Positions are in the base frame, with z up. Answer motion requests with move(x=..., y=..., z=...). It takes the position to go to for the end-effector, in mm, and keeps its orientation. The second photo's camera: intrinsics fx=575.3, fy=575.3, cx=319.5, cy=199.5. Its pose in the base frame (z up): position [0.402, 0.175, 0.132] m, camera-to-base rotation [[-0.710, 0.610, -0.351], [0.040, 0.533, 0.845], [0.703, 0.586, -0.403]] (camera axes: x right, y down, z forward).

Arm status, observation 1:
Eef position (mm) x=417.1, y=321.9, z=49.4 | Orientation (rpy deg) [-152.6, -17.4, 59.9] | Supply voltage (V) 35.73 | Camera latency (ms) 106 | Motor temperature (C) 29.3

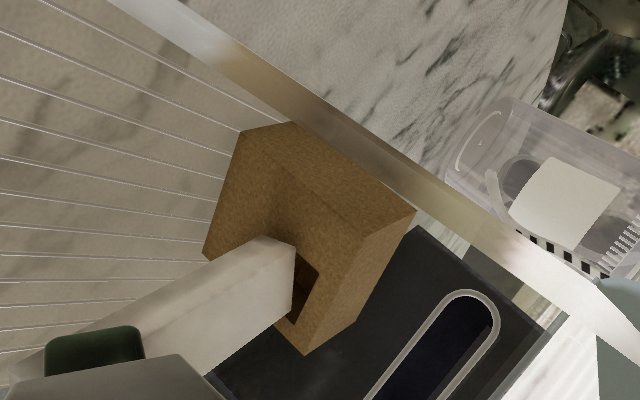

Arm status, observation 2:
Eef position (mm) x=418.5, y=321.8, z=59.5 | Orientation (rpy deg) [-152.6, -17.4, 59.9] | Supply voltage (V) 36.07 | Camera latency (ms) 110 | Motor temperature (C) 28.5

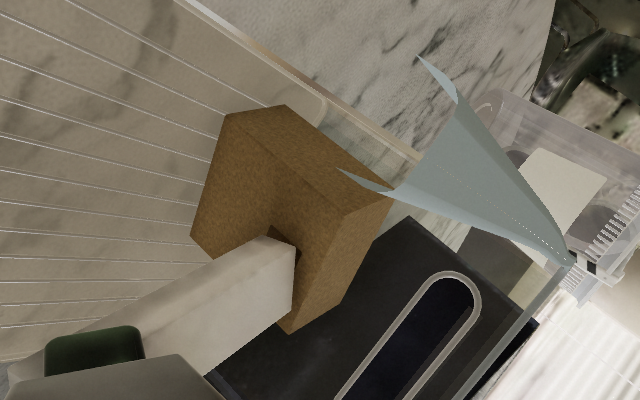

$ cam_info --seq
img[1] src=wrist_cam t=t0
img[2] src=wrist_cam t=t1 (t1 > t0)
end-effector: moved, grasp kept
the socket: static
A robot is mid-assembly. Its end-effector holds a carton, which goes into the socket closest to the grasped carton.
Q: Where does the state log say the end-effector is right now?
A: x=418.5, y=321.8, z=59.5
